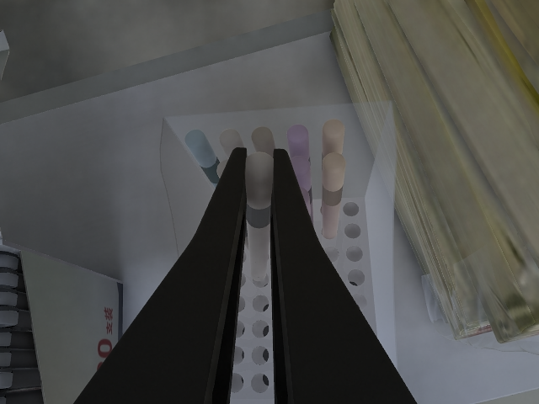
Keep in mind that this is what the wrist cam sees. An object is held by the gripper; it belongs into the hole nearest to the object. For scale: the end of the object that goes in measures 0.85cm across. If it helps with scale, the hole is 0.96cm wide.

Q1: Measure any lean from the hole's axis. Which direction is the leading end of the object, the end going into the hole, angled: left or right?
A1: left
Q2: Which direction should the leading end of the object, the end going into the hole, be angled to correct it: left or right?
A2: right
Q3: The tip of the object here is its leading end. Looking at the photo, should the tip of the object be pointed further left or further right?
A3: It should be pointed further right.
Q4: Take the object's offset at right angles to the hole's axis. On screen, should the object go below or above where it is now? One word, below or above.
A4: below
